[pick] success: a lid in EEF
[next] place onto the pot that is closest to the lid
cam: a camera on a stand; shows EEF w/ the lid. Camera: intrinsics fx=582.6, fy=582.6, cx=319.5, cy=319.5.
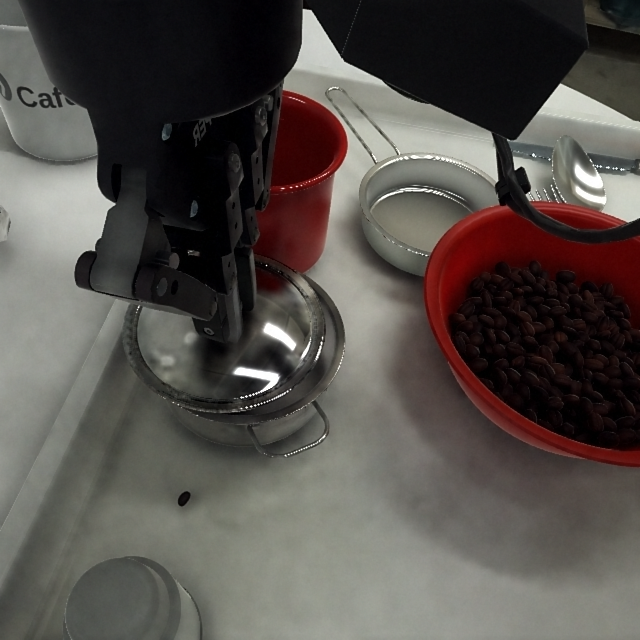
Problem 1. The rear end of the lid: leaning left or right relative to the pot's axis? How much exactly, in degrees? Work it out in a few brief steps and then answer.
Bottom at (225, 325)
10 mm back along its center line: (225, 313)
If it were straight, that would be at (224, 312)
The difference has a component of 0.2 px right
At about 2.15 px/mm, that's 0.2 / 2.15 = 0.1 mm
Its rear end leans asin(0.1 / 10) = 1° that way, so its bottom points left
Final answer: 1° right

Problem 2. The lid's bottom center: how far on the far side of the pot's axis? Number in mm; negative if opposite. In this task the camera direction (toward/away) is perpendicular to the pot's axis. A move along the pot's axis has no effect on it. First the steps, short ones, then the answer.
Bottom at (225, 325), pot at (245, 333)
Gap along the axis ≈ 4.2 mm
Pushed straight on, it lands at (226, 330)
Its miss has a component of 3.3 px farther from the camera
Scale that way ≈ 1.66 px/mm
Offset = 3.3 / 1.66 = 2.0 mm
Final answer: 2.0

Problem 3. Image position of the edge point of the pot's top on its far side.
(241, 258)

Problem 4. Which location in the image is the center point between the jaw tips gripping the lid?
(227, 315)

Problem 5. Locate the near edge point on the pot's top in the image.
(250, 424)

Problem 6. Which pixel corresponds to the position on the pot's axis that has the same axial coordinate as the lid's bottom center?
(245, 327)
